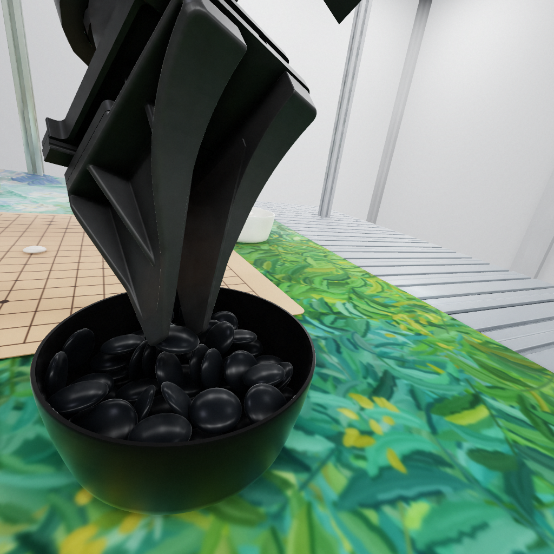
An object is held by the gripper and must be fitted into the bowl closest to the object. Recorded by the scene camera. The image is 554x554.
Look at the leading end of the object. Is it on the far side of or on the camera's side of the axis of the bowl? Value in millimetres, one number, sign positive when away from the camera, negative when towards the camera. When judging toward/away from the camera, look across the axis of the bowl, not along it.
-10
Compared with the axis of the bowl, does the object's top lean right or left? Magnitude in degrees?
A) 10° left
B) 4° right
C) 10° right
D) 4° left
C
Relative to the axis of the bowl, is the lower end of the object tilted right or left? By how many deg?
10° left
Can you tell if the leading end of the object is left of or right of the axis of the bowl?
Left
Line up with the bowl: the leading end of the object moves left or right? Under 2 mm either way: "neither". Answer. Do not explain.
Right
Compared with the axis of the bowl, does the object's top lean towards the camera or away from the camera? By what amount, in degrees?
0°
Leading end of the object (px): [175, 341]
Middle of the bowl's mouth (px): [191, 334]
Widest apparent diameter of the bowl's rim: 277 px
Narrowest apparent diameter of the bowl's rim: 155 px
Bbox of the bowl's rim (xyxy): [35, 285, 311, 442]
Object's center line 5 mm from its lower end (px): [177, 332]
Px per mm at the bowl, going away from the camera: 1.1
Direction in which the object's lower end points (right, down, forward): [-0.30, 0.91, 0.29]
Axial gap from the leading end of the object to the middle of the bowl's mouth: 3 mm
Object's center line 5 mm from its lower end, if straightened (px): [175, 332]
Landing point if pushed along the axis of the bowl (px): [175, 346]
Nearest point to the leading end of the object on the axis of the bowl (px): [191, 329]
